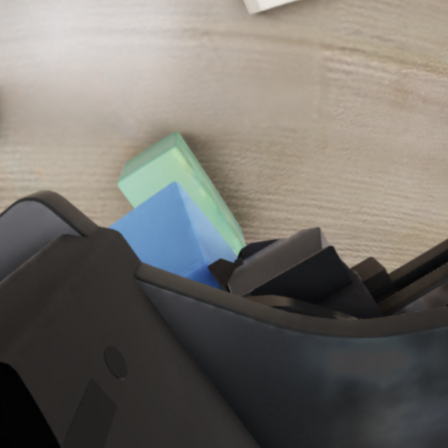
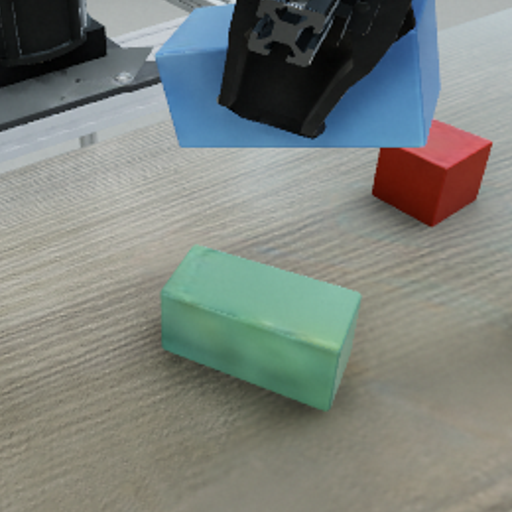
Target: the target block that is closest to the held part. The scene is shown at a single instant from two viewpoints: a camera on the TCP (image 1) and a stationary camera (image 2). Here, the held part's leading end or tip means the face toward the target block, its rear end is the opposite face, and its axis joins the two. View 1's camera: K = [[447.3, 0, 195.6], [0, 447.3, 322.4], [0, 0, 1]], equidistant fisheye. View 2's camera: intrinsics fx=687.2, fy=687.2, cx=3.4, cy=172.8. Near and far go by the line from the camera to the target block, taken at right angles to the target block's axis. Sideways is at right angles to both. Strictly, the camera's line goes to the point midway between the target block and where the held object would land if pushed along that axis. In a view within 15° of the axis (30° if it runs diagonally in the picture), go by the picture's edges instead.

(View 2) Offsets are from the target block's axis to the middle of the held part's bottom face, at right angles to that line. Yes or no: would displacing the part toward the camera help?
No
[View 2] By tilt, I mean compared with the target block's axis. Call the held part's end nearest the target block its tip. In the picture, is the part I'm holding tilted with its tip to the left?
No
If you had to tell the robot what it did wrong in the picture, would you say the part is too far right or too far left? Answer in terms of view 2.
I'd say it's too far right.
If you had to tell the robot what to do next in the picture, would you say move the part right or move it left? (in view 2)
I'd say move it left.
